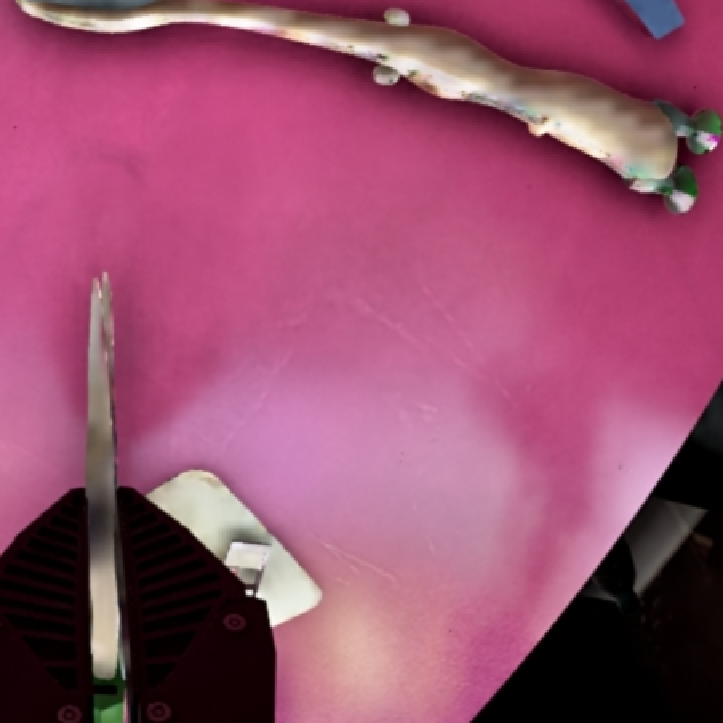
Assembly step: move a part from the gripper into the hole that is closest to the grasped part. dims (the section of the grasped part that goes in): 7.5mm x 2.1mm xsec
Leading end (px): (104, 676)
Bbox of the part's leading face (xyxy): [95, 673, 113, 679]
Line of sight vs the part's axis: 34°
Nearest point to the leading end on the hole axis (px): (102, 686)
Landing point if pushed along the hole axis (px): (104, 679)
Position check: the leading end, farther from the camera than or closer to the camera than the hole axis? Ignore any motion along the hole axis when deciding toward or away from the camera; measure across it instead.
Farther
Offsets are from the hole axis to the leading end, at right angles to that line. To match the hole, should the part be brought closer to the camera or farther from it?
Closer
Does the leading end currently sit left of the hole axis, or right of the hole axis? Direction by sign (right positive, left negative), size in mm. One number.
0.6
